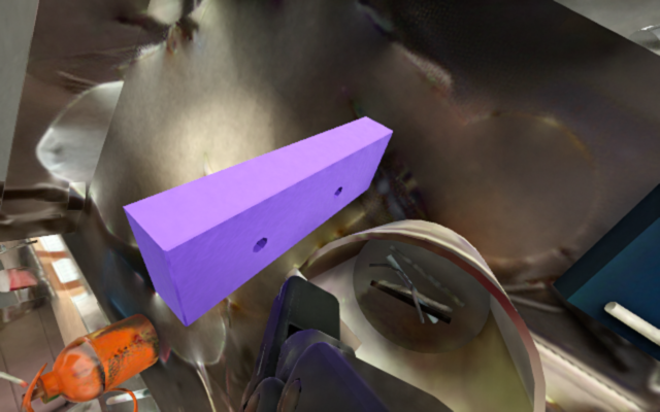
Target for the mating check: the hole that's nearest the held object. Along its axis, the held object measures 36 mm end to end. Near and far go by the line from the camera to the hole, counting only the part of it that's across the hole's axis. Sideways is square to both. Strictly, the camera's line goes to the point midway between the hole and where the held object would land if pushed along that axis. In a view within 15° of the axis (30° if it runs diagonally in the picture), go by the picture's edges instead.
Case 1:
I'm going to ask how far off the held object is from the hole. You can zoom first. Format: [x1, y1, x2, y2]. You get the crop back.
[220, 210, 330, 320]
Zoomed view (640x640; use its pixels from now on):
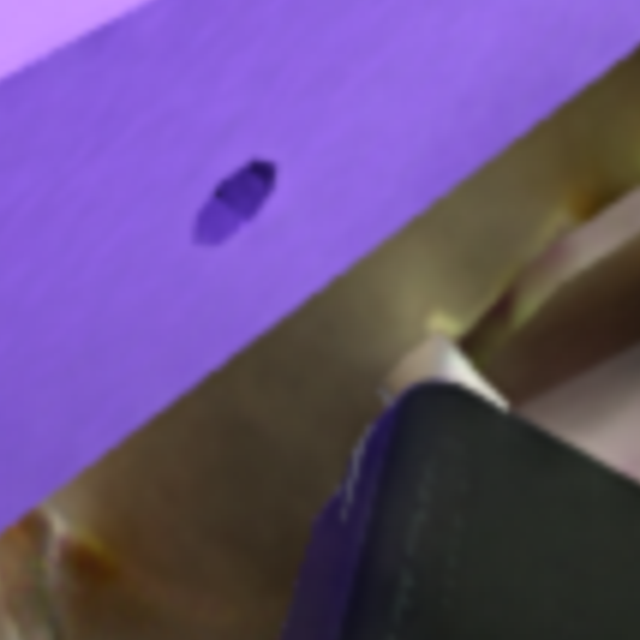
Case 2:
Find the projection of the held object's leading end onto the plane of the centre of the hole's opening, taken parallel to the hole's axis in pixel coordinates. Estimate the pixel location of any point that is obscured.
[240, 214]
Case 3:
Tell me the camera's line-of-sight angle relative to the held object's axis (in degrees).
78°
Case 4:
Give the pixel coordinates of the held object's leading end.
[411, 363]
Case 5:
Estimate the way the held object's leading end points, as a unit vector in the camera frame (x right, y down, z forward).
[-0.69, -0.67, 0.29]
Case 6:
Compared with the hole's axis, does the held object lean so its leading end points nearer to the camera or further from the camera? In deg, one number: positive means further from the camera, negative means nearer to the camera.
-5
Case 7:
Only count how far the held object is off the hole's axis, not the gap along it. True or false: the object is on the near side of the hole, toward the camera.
False
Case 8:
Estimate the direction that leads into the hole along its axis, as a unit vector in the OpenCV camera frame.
[-0.77, -0.55, 0.33]
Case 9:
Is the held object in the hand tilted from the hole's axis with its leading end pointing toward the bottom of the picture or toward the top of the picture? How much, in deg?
Up, 7°
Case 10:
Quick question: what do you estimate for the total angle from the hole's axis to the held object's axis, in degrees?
8°
